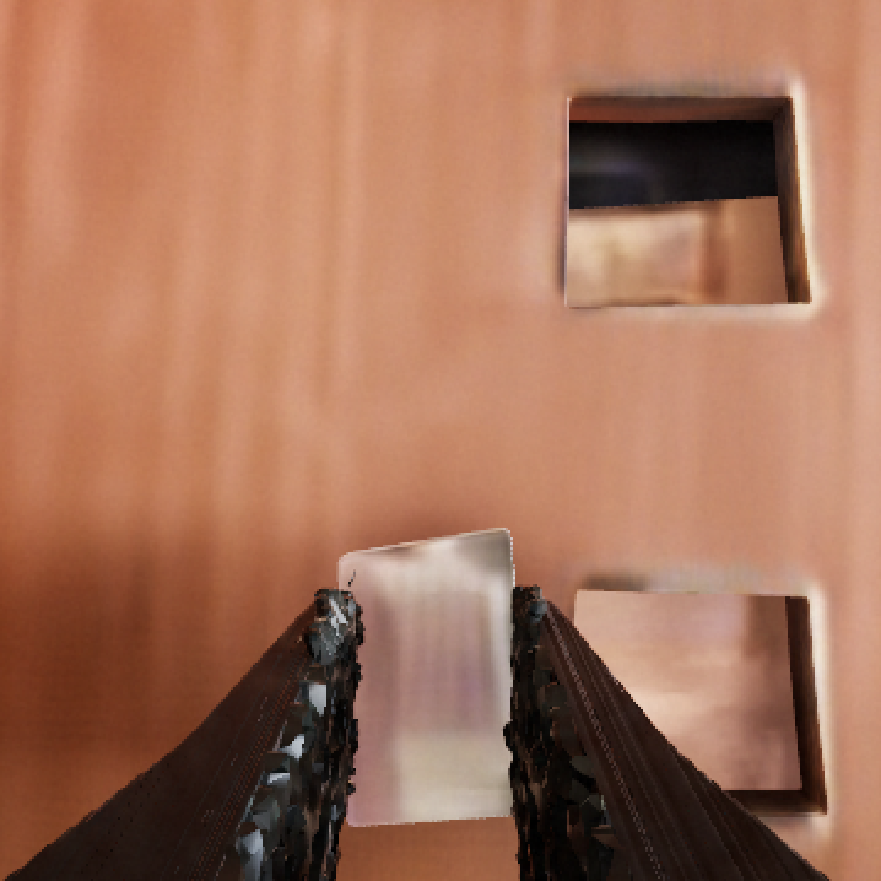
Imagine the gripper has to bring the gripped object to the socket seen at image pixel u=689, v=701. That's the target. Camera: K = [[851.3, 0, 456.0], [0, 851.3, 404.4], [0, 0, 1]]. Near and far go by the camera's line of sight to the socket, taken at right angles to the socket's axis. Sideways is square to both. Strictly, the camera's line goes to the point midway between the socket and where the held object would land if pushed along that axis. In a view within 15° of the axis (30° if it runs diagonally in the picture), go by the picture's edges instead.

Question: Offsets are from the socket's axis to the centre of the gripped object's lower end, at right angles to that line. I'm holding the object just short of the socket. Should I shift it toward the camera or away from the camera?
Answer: I should shift it away from the camera.
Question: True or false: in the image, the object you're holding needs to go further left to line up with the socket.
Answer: False
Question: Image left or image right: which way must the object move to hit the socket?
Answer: Image right
